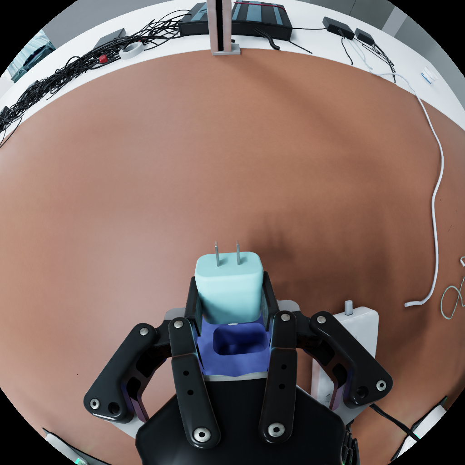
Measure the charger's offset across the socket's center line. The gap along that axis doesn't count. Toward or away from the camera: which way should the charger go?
Toward the camera
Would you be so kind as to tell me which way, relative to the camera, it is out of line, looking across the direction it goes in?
Away from the camera
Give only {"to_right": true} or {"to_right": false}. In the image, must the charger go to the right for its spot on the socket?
{"to_right": true}
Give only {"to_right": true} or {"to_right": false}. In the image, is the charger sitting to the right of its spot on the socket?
{"to_right": false}
